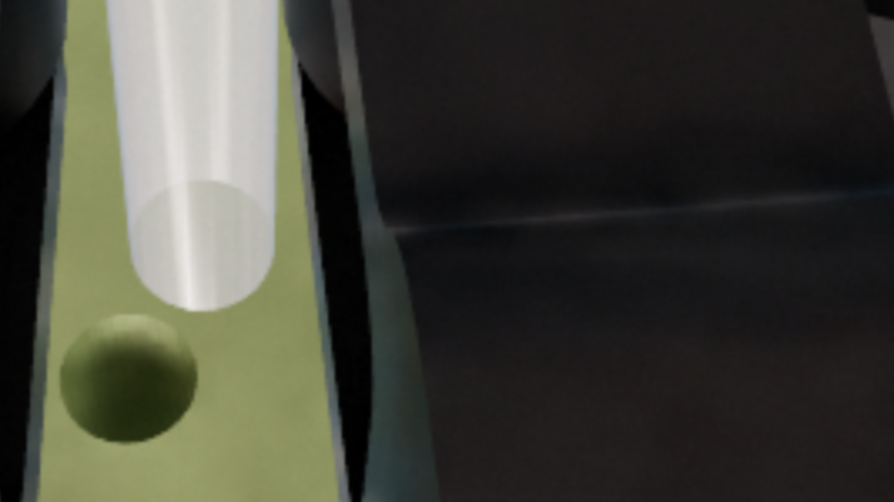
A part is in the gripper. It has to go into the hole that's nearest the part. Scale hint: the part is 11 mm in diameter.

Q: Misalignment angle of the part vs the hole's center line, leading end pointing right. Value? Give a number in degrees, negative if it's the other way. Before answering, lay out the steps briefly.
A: Leading end at (202, 244)
30 mm back along its center line: (194, 48)
If it were straight, that would be at (168, 46)
The difference has a component of 24.5 px right
At about 15.01 px/mm, that's 24.5 / 15.01 = 1.6 mm
Its back end leans asin(1.6 / 30) = 3° that way, so its leading end points left
So: -3
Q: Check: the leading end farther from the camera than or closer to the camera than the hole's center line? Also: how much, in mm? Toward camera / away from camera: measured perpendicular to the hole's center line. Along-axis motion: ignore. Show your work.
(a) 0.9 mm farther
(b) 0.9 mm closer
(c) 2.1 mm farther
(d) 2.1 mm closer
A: Leading end at (202, 244), hole at (128, 378)
Gap along the axis ≈ 26.7 mm
Pushed straight in, it lands at (225, 380)
Its miss has a component of 22.8 px closer to the camera
Scale that way ≈ 10.83 px/mm
Offset = 22.8 / 10.83 = 2.1 mm
So: d
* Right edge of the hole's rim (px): (196, 363)
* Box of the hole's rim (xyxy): [59, 314, 196, 443]
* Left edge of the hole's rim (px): (60, 392)
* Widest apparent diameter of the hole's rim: 139 px
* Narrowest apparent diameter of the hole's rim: 128 px
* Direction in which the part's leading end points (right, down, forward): [0.04, 0.52, 0.85]
